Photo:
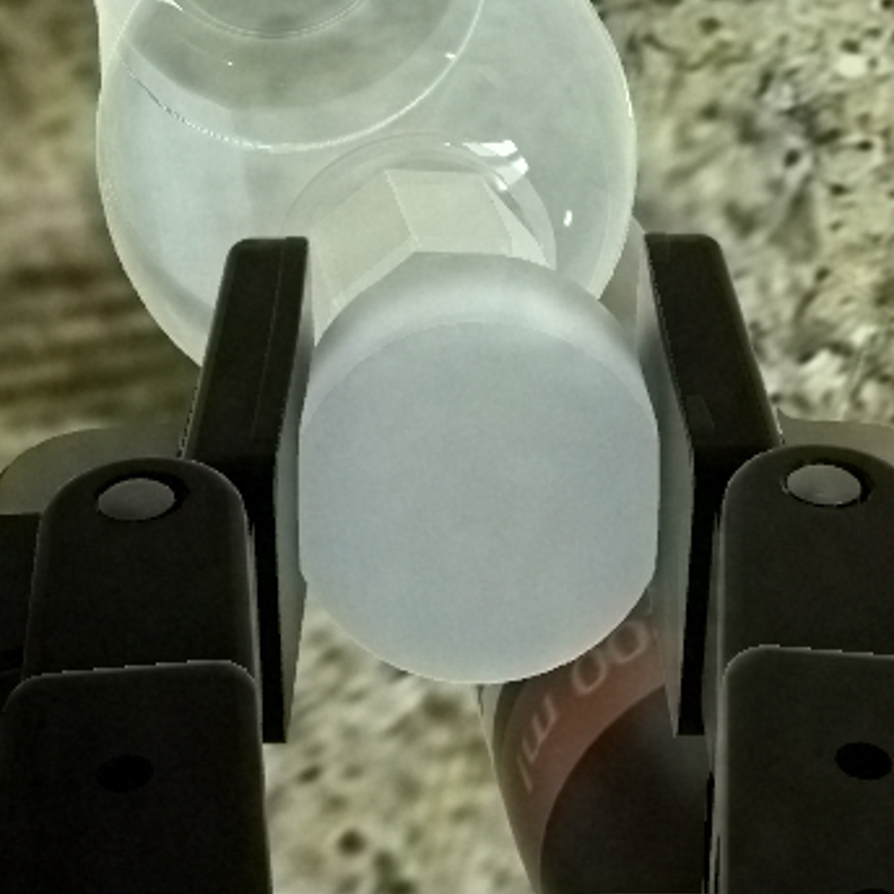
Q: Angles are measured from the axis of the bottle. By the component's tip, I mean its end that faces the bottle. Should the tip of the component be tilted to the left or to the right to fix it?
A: The tip should be tilted to the left.
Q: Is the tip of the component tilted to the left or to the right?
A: The tip is tilted to the right.
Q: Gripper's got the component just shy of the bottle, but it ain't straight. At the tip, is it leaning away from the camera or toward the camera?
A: Away
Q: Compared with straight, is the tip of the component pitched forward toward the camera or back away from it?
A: The tip is pitched back away from the camera.
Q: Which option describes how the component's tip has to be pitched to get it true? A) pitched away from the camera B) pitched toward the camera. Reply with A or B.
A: B
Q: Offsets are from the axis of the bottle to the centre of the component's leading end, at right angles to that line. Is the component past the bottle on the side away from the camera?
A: No
